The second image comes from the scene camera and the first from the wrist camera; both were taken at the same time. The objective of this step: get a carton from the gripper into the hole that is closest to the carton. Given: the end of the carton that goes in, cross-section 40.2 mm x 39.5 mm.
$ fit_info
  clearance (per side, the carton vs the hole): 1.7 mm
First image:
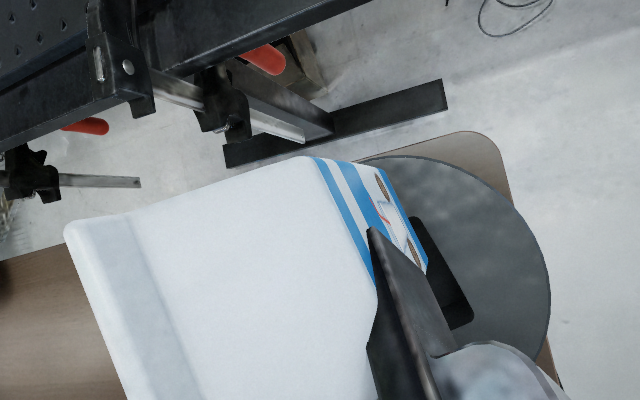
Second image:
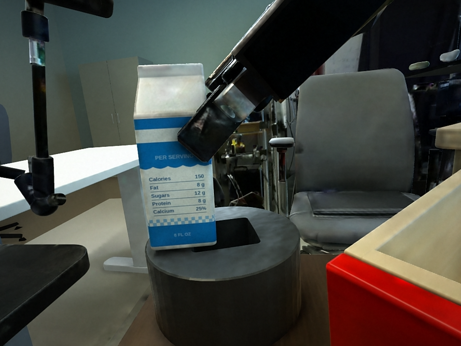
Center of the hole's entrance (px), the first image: x=395, y=288
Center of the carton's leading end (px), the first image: x=361, y=234
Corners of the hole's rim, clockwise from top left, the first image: x=323, y=261, x=417, y=212, x=479, y=320, x=375, y=361
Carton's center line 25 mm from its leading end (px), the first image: x=342, y=246
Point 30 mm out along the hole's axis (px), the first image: x=380, y=315
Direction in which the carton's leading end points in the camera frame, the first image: [0.34, -0.06, 0.94]
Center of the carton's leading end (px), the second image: x=186, y=234
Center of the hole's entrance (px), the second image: x=222, y=232
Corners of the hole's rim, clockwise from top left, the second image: x=190, y=224, x=247, y=216, x=262, y=242, x=190, y=253
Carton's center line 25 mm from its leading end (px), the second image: x=183, y=198
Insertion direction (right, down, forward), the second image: [0.08, 0.97, 0.22]
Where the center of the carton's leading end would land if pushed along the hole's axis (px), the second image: x=187, y=238
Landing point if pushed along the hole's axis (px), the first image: x=362, y=233
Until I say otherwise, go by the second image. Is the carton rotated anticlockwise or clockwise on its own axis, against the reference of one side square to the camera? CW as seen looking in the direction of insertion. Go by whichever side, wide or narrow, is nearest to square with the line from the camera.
Clockwise
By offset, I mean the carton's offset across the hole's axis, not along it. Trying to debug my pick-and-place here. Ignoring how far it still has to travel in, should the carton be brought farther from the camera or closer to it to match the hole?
Farther
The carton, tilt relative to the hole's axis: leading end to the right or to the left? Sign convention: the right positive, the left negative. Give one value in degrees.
-1
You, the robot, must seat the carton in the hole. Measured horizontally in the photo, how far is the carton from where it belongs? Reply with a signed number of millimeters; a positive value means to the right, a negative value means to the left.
-24.2 mm
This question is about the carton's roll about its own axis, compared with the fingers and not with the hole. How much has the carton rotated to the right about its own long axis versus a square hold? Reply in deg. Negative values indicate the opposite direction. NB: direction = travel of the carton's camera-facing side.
-8
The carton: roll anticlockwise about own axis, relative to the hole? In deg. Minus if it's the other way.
-4
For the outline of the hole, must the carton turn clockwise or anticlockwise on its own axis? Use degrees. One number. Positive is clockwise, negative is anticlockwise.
-4
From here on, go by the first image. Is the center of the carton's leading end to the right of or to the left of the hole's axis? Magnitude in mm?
13.0 mm left
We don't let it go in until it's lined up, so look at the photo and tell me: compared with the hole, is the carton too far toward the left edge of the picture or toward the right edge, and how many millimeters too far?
Toward the left edge, 13.0 mm
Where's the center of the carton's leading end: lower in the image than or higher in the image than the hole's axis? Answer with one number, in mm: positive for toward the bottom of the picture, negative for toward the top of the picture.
-20.5
